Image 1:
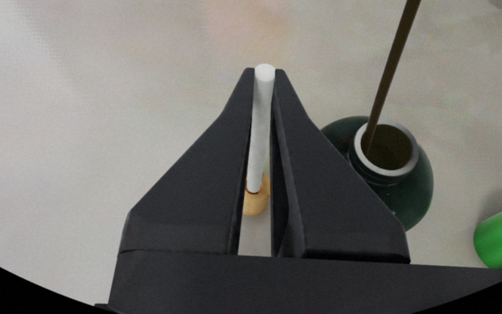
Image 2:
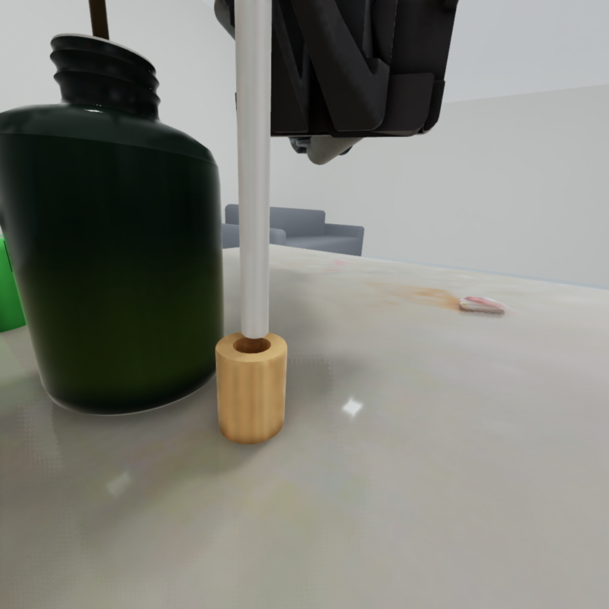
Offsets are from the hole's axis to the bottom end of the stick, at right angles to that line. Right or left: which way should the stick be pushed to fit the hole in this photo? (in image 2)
It should be pushed to the left.
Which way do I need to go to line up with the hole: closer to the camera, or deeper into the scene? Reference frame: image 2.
Closer to the camera.
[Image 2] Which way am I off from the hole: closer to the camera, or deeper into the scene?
Deeper into the scene.
